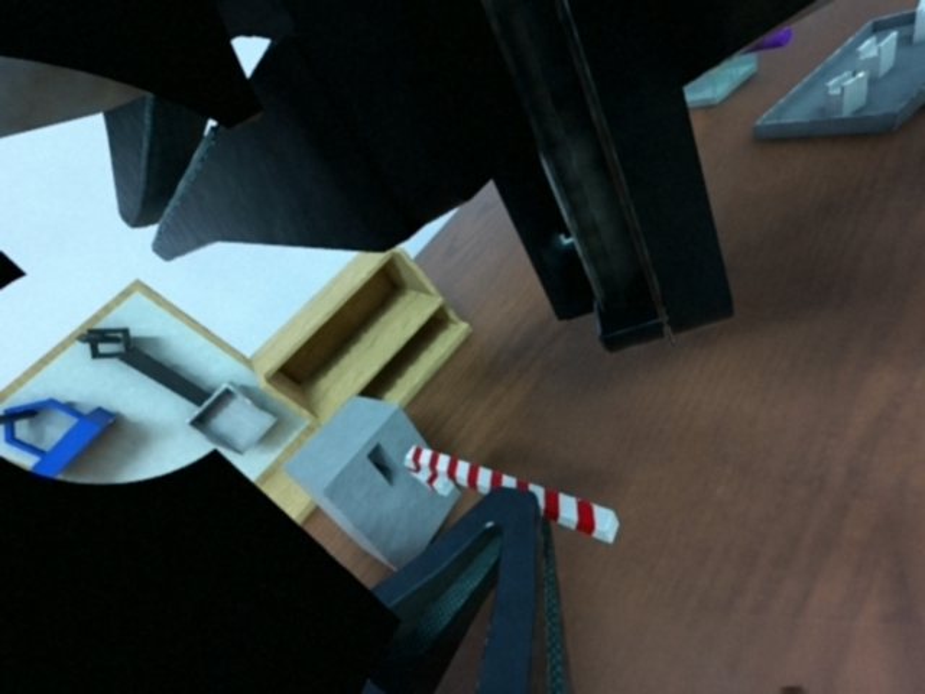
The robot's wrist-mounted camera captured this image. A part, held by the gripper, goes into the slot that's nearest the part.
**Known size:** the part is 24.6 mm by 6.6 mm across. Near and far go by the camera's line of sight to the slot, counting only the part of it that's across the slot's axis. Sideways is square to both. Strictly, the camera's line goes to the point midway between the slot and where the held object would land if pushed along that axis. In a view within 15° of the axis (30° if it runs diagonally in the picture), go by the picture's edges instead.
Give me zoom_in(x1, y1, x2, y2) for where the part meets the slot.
zoom_in(240, 240, 580, 580)
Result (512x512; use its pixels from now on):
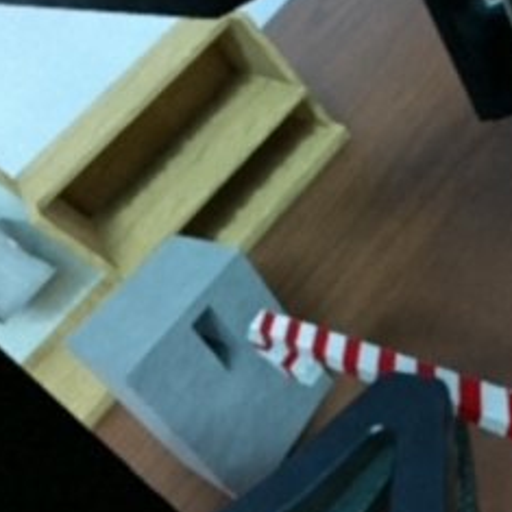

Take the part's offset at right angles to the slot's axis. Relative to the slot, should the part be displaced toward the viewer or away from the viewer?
Away from the viewer

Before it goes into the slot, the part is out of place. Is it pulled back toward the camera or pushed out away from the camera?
Pulled back

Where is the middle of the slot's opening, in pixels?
x=219, y=339

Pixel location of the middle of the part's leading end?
x=259, y=336

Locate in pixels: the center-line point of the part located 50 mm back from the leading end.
x=381, y=384

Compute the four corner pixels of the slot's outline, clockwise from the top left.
x=209, y=304, x=246, y=352, x=230, y=373, x=190, y=325

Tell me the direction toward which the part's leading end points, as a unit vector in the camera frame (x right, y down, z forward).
[-0.71, -0.02, 0.70]

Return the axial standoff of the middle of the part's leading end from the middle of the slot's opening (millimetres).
33 mm

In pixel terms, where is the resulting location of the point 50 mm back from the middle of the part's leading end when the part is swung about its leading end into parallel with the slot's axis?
x=384, y=381

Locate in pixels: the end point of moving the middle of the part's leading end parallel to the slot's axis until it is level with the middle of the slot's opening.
x=200, y=315

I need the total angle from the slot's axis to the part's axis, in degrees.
1°
